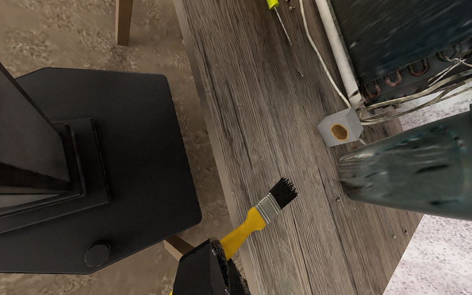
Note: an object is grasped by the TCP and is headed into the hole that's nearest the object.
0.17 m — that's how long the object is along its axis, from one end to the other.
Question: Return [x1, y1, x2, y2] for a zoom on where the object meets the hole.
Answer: [190, 60, 390, 260]
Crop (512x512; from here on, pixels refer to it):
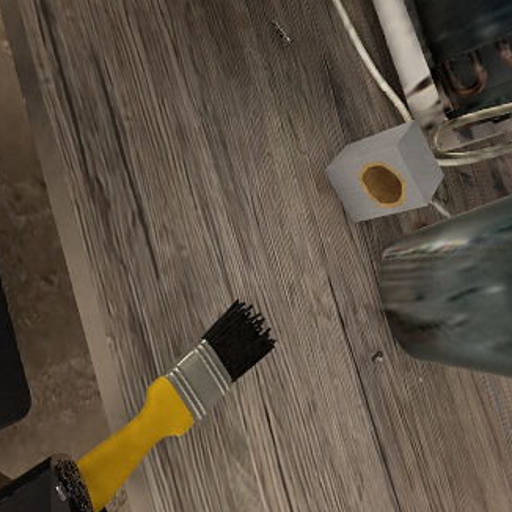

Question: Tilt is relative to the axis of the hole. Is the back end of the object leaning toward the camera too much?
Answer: No

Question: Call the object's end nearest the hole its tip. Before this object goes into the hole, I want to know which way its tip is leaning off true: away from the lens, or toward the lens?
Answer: Toward the lens

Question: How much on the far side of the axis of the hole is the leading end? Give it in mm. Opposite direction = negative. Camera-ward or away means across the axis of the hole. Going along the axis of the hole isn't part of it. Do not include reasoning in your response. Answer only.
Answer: -10

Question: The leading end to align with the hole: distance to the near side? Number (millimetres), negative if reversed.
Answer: -10

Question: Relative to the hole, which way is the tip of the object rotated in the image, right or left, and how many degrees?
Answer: Right, 7 degrees

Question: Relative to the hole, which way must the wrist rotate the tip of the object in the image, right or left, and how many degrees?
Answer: Left, 7 degrees

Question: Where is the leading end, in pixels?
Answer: (256, 321)

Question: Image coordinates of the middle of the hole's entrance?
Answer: (382, 184)

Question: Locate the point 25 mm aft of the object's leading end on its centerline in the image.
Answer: (224, 353)

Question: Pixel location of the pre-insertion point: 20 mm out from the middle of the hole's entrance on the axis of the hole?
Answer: (373, 197)

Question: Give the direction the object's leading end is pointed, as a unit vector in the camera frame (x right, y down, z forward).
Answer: [0.74, -0.51, 0.44]

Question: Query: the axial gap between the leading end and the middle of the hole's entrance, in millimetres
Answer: 176 mm

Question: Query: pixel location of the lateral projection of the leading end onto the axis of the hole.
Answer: (269, 345)

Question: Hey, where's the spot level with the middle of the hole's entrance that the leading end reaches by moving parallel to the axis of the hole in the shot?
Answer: (375, 166)
